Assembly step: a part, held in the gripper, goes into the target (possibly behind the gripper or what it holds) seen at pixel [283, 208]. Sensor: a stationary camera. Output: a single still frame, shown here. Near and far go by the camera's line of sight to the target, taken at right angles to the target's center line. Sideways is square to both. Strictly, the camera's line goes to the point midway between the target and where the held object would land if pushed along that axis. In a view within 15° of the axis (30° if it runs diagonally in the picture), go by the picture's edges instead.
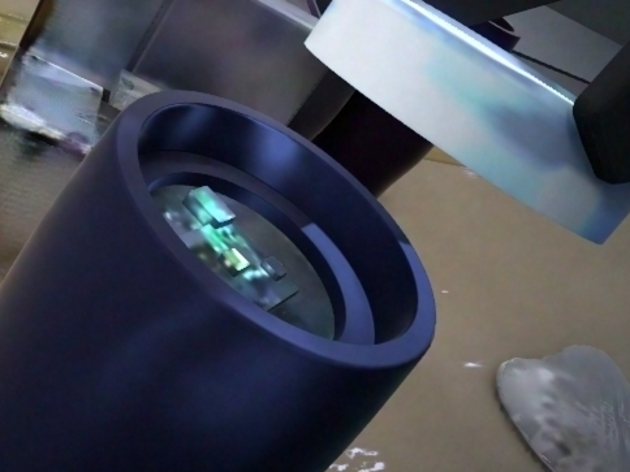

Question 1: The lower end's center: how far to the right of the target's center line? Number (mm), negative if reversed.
14.2
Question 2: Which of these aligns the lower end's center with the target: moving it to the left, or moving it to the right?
Left
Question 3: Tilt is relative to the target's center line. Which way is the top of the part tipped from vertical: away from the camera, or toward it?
away
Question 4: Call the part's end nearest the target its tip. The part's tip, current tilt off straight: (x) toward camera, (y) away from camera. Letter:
x
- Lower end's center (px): [446, 135]
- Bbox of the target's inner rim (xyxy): [138, 103, 417, 342]
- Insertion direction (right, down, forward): [-0.50, 0.73, 0.46]
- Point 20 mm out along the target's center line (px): [344, 130]
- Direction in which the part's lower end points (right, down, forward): [-0.53, 0.81, 0.26]
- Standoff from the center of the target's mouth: 28.9 mm
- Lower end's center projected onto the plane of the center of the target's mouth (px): [349, 245]
